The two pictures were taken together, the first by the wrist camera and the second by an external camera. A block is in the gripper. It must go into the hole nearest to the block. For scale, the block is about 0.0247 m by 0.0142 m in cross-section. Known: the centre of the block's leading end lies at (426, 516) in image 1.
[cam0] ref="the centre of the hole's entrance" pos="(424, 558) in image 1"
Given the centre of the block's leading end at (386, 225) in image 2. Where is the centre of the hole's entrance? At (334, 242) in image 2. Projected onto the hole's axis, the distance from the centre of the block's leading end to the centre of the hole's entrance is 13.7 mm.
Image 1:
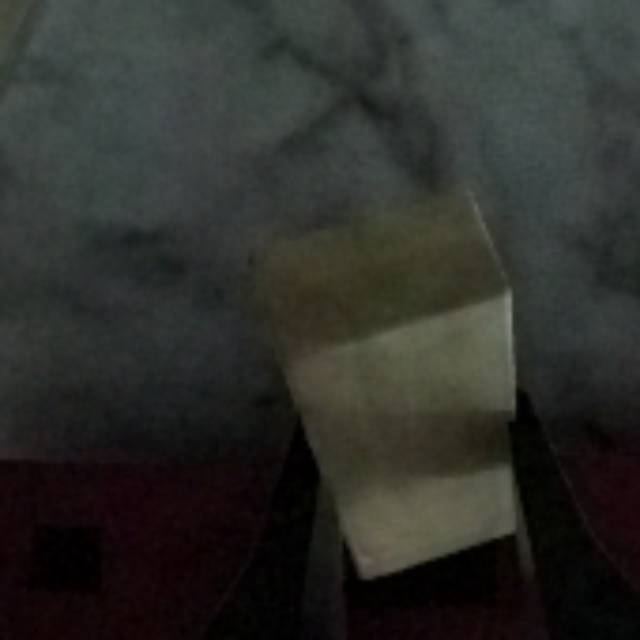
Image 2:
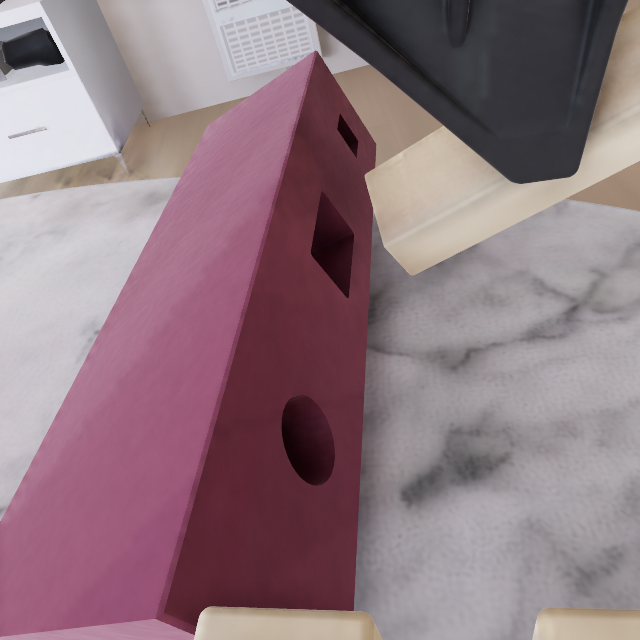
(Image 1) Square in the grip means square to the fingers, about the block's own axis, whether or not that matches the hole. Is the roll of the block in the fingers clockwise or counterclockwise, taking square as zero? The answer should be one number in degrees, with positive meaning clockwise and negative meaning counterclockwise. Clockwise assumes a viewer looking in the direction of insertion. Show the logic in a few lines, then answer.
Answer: Across its leading end, its midline runs from (347, 541) to (505, 490)
Square in the fingers, that would run from (344, 523) to (509, 508)
So it's rolled about 14° counterclockwise
Answer: -14
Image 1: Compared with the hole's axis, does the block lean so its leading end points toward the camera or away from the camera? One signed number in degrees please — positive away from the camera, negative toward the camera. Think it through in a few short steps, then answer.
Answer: Leading end at (426, 516)
50 mm back along its center line: (397, 375)
If it were straight, that would be at (438, 365)
The difference has a component of 11.9 px toward the camera
At about 7.45 px/mm, that's 11.9 / 7.45 = 1.6 mm
Its back end leans asin(1.6 / 50) = 2° that way, so its leading end points away from the camera
Answer: 2
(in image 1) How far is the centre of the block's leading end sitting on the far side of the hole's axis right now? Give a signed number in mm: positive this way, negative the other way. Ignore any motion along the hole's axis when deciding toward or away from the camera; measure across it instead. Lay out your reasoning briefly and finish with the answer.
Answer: Image 1: leading end at (426, 516), hole at (424, 558)
Image 2: leading end at (386, 225), hole at (334, 242)
Let g be the gap along the axis, d the offset away from image 1's camera, and s the offset to the right in image 1
s ≈ -0.2 mm
In image 1 it looks 6.4 mm out along the axis: 0.33 g + 0.94 d = 6.4
In image 2 it looks 13.0 mm out along the axis: 0.92 g + 0.16 d - 0.35 s = 13.0
Solving: g = 13.7 mm, d = 2.0 mm
Answer: 2.0
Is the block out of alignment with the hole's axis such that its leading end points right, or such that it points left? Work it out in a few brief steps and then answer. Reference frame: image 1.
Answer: Leading end at (426, 516)
50 mm back along its center line: (397, 375)
If it were straight, that would be at (438, 365)
The difference has a component of 40.0 px left
At about 8.48 px/mm, that's 40.0 / 8.48 = 4.7 mm
Its back end leans asin(4.7 / 50) = 5° that way, so its leading end points right
Answer: Right
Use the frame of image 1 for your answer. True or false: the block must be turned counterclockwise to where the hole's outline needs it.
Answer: False
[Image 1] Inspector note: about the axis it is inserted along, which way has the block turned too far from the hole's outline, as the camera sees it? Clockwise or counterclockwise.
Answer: counterclockwise
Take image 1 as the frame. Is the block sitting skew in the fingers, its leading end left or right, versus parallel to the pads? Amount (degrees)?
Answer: 0 degrees
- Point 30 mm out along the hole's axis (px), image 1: (430, 487)
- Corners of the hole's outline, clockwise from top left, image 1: (338, 513), (506, 508), (513, 602), (340, 608)
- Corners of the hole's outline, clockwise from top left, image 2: (321, 189), (354, 233), (348, 299), (310, 254)
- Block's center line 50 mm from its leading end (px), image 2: (600, 104)
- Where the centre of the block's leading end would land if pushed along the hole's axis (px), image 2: (338, 248)
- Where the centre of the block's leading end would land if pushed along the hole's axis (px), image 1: (424, 547)
